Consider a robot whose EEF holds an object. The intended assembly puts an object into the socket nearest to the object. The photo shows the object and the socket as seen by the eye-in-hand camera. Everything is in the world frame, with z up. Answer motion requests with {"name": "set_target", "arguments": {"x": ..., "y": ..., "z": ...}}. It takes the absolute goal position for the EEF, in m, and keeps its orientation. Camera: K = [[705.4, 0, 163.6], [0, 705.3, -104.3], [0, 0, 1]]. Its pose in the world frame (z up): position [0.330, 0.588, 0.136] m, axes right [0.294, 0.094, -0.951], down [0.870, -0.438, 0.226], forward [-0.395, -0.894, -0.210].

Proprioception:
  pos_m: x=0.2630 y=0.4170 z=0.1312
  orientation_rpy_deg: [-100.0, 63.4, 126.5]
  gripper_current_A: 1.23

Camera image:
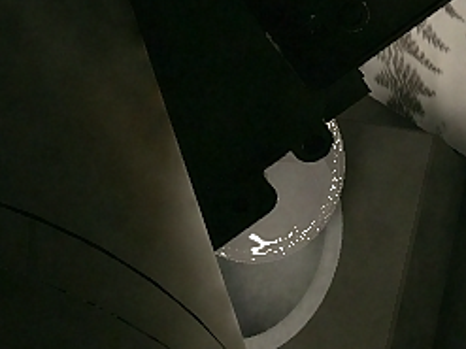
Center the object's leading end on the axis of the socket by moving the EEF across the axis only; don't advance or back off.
{"name": "set_target", "arguments": {"x": 0.2786, "y": 0.4154, "z": 0.1478}}
